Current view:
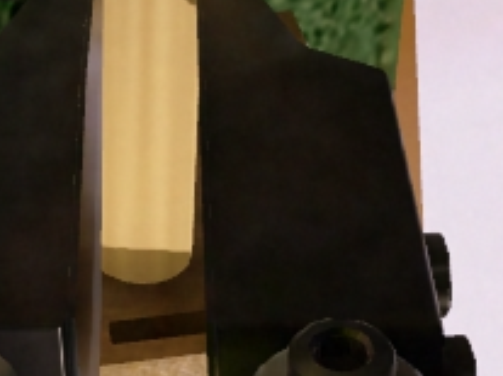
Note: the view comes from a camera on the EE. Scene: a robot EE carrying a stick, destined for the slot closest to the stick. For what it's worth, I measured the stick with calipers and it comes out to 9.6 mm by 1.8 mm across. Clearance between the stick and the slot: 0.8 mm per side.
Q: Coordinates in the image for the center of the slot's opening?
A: [167, 326]
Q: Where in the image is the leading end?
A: [141, 279]
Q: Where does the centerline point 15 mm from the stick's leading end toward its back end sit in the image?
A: [143, 151]
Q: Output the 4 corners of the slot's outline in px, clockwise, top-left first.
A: [107, 322], [223, 308], [229, 330], [111, 344]
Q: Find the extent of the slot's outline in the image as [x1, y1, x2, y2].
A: [107, 308, 229, 344]
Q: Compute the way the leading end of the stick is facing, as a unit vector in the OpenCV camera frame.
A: [0.00, 0.87, 0.49]
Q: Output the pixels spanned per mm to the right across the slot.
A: 10.5
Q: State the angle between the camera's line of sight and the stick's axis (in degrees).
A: 51 degrees
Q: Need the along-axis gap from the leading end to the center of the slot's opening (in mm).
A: 1.9 mm
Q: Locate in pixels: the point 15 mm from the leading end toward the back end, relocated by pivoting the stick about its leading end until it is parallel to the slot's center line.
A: [131, 149]
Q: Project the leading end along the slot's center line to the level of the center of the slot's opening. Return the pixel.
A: [142, 295]
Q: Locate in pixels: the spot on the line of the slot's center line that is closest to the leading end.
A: [166, 310]
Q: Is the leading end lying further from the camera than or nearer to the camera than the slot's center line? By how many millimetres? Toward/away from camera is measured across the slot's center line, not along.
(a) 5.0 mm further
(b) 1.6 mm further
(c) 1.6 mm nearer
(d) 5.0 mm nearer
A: a
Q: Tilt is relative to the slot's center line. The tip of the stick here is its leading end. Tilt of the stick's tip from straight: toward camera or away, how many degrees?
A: Away, 2°
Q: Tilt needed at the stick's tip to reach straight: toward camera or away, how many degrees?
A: Toward, 2°
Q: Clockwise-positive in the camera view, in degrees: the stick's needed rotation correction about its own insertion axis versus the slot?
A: -9°
